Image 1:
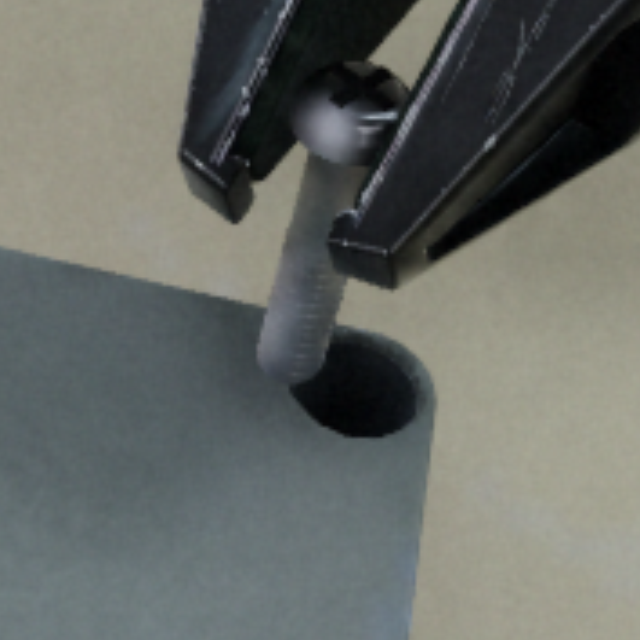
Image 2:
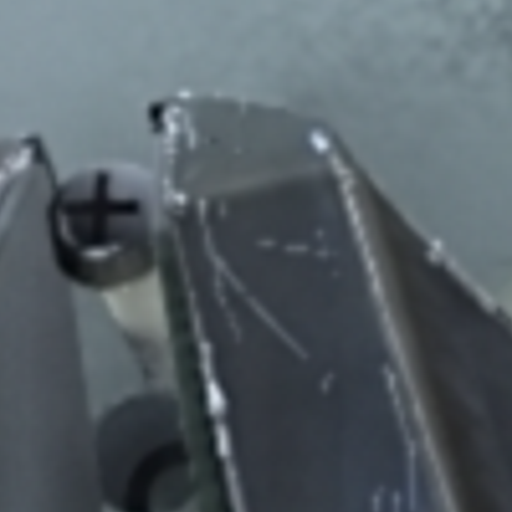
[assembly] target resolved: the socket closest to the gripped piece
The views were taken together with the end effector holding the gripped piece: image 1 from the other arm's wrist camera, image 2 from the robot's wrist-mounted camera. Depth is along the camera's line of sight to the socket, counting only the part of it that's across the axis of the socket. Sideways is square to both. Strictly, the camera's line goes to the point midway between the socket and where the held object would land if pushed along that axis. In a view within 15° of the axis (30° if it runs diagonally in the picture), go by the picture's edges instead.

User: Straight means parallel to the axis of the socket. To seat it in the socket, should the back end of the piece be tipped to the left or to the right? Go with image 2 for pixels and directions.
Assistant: left
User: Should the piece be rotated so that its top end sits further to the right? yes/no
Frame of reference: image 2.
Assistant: no
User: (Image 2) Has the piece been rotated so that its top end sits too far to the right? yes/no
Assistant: yes
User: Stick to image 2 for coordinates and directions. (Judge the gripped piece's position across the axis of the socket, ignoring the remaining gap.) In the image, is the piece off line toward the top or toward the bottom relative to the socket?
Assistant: Toward the top
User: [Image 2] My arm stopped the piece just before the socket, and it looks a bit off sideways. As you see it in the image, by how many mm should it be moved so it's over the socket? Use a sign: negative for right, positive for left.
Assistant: +3.1 mm
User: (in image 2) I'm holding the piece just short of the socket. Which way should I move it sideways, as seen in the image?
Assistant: Left.
